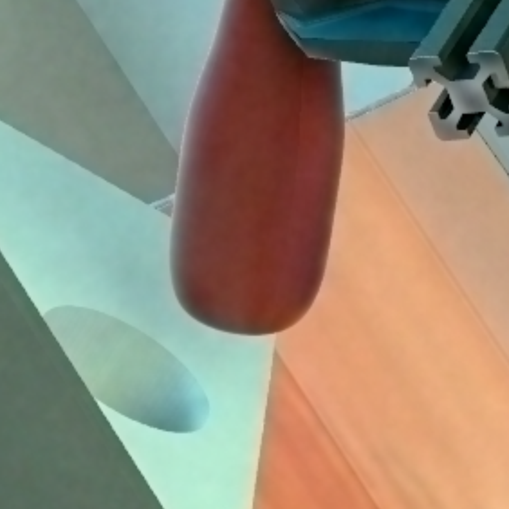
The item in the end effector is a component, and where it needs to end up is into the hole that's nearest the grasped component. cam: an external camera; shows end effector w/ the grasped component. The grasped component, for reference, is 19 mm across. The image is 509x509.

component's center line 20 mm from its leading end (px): [261, 159]
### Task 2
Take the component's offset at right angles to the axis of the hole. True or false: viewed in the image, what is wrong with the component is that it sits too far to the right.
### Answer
True
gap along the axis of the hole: 13.1 mm
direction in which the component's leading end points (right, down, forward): [-0.14, 0.84, 0.53]
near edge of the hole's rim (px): [102, 403]
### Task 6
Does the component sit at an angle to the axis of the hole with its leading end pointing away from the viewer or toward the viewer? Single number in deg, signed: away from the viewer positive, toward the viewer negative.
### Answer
9
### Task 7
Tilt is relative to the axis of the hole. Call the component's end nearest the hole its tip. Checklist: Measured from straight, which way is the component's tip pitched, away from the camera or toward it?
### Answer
The tip is pitched 9° away from the camera.
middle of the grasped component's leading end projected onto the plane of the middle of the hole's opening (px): [185, 389]
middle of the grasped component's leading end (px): [240, 306]
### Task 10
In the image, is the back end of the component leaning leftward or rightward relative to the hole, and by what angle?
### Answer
Leftward, 22°
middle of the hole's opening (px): [125, 368]
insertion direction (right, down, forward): [-0.52, 0.75, 0.42]
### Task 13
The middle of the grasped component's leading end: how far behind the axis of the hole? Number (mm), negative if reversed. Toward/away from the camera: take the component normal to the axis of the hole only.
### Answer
4.4
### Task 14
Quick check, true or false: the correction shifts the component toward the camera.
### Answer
True
